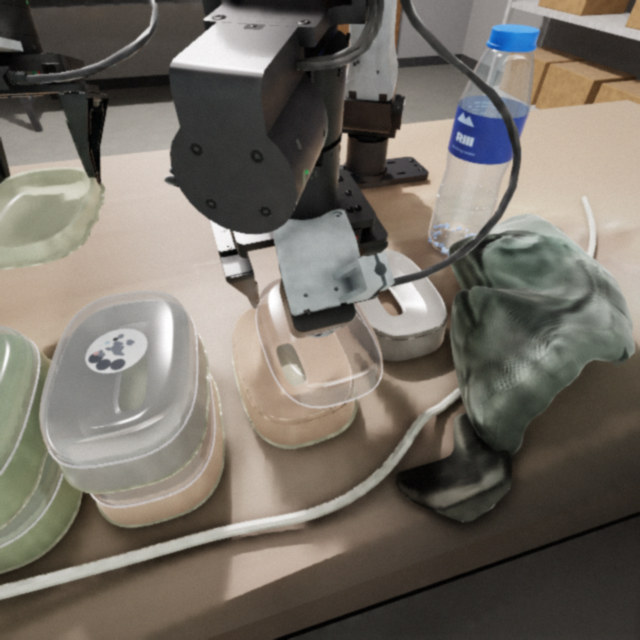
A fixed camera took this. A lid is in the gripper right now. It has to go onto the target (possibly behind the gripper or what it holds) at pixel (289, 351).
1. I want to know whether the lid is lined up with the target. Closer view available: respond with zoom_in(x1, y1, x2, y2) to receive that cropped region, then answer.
zoom_in(150, 230, 460, 540)
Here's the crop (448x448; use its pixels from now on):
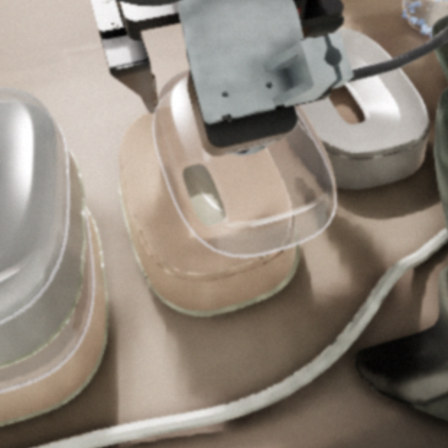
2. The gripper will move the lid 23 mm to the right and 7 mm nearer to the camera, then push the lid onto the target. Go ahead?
Not yet. That move goes the wrong way. Swing the lid's top 4° further from the camera, pivoting on its leading end. Move the lid 23 mm to the left and 7 mm nearer to the camera. Then guide it straight on.
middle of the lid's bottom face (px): (240, 153)
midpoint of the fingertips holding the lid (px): (214, 89)
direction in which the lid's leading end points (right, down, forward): [-0.02, 0.66, 0.75]
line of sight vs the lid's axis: 39°
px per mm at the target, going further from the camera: 1.3
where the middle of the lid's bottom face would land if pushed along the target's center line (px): (240, 164)
